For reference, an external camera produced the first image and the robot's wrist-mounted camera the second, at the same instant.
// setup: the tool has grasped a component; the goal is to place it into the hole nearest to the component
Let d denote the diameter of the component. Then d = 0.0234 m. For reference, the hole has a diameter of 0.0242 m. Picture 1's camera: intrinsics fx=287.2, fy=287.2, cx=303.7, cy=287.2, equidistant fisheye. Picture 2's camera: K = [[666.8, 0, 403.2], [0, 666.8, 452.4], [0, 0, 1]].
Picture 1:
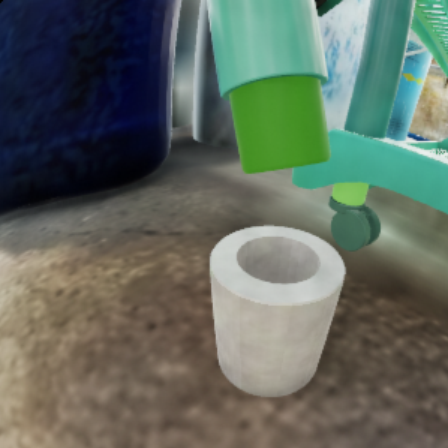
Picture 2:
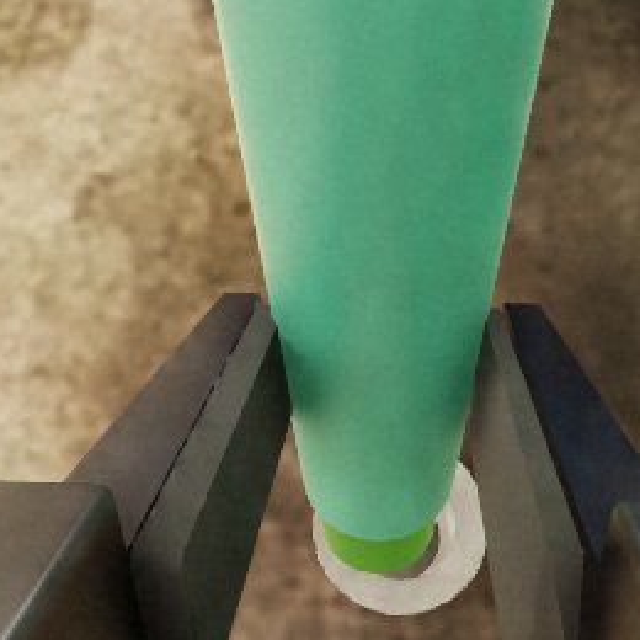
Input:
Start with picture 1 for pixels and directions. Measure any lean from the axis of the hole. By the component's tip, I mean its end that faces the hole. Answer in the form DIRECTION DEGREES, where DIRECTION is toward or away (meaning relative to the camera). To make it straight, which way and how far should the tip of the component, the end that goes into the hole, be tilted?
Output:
away 12

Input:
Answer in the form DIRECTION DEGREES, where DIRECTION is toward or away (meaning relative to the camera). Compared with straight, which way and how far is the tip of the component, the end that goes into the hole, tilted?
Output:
toward 12

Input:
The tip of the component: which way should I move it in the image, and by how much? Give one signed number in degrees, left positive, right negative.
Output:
16°

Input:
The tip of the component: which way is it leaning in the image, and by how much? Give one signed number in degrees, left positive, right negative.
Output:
-16°

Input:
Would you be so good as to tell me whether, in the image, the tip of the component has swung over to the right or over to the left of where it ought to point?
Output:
It has swung 16° over to the right.

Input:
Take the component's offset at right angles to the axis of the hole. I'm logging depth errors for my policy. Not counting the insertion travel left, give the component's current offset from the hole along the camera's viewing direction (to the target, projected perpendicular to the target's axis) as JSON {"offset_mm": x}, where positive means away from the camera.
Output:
{"offset_mm": -5.5}

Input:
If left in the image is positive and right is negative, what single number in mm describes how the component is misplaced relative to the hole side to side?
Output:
+0.8 mm

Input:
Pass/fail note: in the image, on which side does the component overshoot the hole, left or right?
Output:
Left

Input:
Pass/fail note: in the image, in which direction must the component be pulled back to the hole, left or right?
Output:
Right
